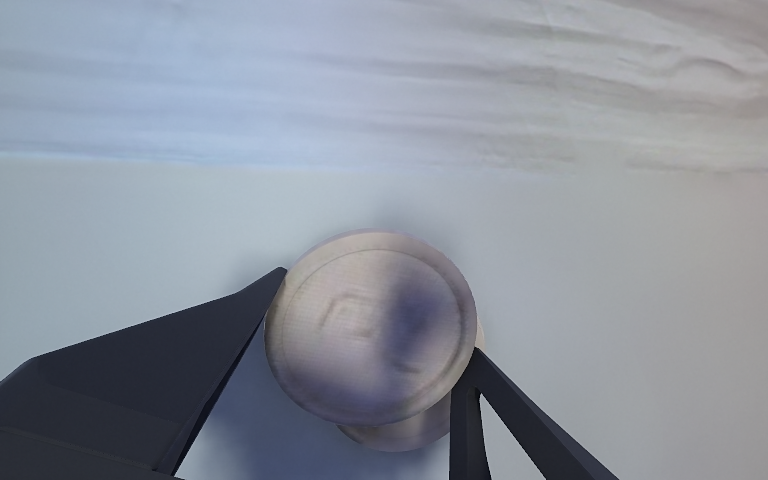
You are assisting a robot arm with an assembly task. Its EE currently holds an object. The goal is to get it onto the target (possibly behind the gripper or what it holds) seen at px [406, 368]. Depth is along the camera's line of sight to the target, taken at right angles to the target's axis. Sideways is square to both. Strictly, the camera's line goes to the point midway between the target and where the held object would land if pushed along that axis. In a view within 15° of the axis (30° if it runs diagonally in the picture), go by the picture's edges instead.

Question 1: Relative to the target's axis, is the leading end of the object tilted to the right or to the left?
Right
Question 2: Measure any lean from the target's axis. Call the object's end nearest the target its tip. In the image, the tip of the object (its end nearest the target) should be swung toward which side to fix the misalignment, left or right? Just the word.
left
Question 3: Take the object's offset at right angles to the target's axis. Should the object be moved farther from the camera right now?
Yes
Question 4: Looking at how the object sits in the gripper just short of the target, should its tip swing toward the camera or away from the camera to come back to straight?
Its tip should swing 6° away from the camera.
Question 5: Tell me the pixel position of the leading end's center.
(373, 326)
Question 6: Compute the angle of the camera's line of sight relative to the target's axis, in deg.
30°
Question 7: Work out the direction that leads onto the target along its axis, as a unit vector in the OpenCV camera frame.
[-0.20, -0.07, 0.98]
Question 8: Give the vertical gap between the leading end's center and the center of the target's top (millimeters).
13.8 mm
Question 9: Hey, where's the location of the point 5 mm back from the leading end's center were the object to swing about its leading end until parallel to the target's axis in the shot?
(375, 330)
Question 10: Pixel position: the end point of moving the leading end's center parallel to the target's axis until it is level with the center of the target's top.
(367, 315)
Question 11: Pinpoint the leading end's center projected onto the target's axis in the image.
(415, 384)
